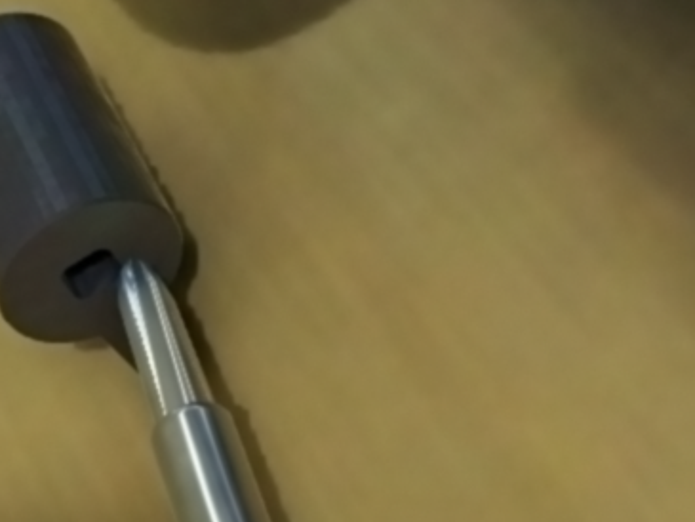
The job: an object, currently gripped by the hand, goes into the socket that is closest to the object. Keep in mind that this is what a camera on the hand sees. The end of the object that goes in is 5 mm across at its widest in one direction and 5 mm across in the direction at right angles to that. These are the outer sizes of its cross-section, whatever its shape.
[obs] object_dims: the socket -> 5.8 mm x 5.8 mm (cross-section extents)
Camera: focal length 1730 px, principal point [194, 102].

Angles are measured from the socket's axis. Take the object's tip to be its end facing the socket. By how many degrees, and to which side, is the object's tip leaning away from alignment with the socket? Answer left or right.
6 degrees, right

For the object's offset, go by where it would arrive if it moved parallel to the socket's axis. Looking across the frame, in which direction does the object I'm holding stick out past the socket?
To the right.

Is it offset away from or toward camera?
Toward

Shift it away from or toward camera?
Away

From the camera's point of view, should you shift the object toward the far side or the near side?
The far side

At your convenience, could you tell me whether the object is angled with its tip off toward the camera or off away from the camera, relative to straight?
Away

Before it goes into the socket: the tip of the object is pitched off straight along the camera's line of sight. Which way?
Away from the lens
